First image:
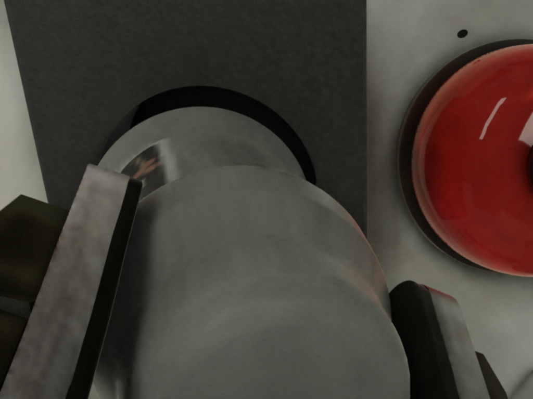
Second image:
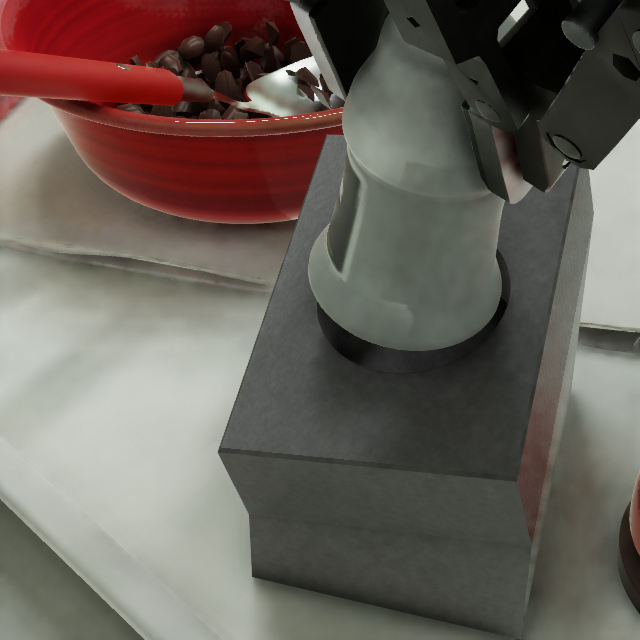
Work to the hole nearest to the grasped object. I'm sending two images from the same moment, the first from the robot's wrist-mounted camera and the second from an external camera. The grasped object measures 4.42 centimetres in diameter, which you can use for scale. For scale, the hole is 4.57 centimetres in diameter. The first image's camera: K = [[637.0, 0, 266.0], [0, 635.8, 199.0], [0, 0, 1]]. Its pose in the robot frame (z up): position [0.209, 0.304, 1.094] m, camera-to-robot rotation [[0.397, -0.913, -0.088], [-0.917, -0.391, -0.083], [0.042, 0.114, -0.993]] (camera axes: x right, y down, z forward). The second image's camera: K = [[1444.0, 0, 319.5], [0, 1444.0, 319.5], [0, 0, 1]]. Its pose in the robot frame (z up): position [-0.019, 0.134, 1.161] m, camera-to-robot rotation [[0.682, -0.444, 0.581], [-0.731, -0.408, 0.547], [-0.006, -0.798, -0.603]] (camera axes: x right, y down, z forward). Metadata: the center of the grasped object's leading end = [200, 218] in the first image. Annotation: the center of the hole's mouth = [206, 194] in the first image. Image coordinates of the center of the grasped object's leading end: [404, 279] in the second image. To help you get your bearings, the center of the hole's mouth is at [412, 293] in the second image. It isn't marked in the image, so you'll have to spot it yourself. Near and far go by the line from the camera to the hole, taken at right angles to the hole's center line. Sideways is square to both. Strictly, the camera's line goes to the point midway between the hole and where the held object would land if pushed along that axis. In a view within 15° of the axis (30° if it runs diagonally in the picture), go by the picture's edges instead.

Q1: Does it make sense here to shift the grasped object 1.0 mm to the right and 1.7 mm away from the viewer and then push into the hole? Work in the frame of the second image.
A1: Not yet. Swing the grasped object's tail end 19° to the left, pivoting on its leading end. Then make that move, and slide it straight in.
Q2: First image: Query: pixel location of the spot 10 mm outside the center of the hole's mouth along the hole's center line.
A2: [197, 215]
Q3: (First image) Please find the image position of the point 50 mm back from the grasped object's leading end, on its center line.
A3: [242, 328]
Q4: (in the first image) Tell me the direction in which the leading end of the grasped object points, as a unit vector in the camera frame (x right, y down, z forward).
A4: [-0.20, -0.24, 0.95]
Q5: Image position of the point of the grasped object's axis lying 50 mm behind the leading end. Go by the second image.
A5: [439, 109]
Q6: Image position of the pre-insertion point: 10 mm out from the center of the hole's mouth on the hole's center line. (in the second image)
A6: [404, 265]
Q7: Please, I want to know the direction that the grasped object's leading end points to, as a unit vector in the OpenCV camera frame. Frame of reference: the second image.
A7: [-0.10, 0.67, 0.73]
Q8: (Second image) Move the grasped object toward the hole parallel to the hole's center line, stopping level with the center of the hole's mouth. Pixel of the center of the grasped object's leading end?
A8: [409, 299]
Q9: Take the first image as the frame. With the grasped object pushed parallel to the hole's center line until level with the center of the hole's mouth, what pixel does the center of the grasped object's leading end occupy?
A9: [206, 203]
